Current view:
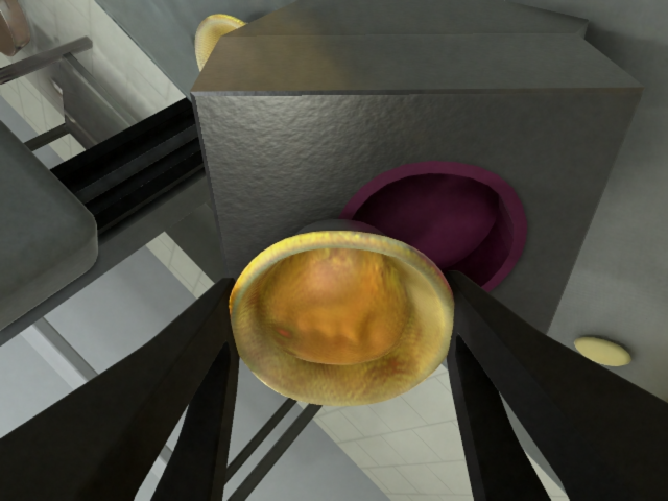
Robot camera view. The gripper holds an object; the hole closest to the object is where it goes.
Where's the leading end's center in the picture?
x=338, y=268

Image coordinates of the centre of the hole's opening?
x=426, y=247

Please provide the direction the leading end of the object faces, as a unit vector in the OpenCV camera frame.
[-0.02, -0.56, 0.83]

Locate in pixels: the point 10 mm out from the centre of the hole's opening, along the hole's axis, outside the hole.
x=432, y=273

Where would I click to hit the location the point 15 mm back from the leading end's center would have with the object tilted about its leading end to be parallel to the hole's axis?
x=339, y=310

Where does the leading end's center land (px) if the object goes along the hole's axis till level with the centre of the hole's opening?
x=338, y=259

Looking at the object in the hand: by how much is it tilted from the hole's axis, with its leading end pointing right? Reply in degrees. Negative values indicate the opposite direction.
-2

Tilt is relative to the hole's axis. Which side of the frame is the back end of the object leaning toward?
Right

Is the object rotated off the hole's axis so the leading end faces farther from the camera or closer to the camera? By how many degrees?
5° farther

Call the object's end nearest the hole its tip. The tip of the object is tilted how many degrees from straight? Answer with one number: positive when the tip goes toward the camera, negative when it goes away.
-5°
